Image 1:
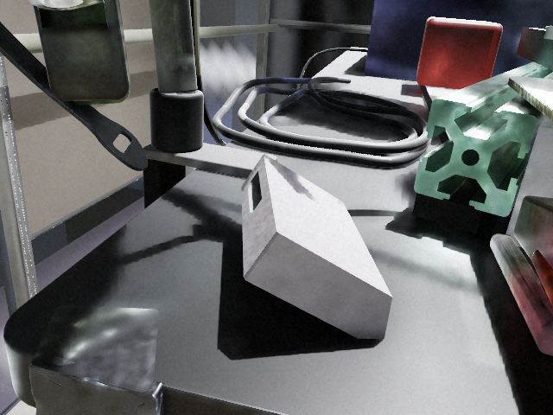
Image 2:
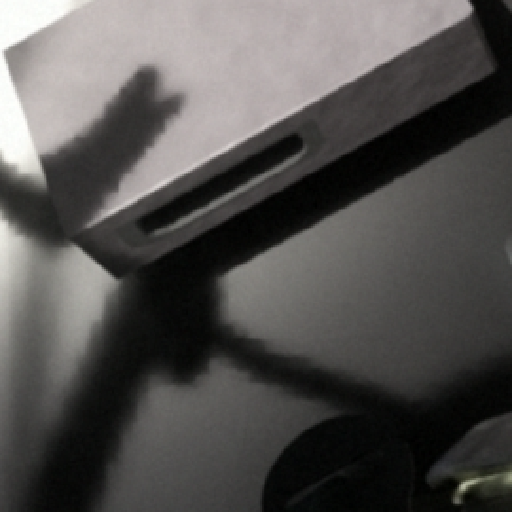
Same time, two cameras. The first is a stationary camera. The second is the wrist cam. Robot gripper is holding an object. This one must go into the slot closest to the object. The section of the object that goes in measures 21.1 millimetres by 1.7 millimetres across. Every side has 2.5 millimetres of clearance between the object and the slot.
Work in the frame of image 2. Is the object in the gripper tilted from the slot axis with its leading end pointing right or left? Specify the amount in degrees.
right, 1 deg
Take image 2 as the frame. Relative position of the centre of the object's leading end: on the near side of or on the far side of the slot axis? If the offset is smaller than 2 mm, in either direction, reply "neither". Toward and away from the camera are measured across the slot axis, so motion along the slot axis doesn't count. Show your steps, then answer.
Image 2: leading end at (313, 426), slot at (223, 187)
Image 1: leading end at (146, 167), slot at (254, 191)
Let g be the gap along the axis, d the offset away from image 2's camera, and s the offset to the right in image 2
s ≈ -1.6 mm
In image 2 it looks 34.7 mm out along the axis: 0.83 g + 0.56 d = 34.7
In image 1 it looks 10.7 mm across the axis (down is positive): 0.88 d + 0.47 s = 10.7
Solving: g = 33.0 mm, d = 13.0 mm
So: far side
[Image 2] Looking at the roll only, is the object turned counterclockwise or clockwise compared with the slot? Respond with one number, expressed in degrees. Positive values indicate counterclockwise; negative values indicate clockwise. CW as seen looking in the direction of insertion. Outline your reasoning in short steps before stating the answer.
Across its leading end, its midline runs from (279, 445) to (348, 408)
Matched to the slot, that would run from (280, 446) to (347, 407)
So it's rolled about 2° clockwise
So: -2
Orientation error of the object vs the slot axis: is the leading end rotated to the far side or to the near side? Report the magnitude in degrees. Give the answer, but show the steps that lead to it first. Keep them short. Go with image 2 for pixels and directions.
If it were straight, the object would be seen about 66° from end-on
It's seen about 51° from end-on
Its rear end leans 66 - 51 = 15° to the near side, so its leading end points to the far side
So: far side, 15 deg
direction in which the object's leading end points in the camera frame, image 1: [0.65, 0.66, 0.37]
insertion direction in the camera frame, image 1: [0.83, 0.48, 0.28]
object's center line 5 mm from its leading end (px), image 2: (324, 454)
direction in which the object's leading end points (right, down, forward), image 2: [-0.32, -0.59, 0.74]
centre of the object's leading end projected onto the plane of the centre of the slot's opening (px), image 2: (232, 236)
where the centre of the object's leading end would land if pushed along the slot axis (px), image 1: (234, 216)
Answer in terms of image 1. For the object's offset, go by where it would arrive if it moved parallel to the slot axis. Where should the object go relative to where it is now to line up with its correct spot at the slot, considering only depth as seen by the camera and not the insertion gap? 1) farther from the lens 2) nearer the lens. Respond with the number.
2
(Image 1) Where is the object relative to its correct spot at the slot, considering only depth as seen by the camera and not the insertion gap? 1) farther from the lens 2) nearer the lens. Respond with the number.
1
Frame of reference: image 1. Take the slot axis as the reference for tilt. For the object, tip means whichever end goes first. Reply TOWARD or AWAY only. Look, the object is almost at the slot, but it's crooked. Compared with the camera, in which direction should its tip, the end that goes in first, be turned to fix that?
TOWARD
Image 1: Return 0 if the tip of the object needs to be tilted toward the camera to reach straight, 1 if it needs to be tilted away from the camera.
0
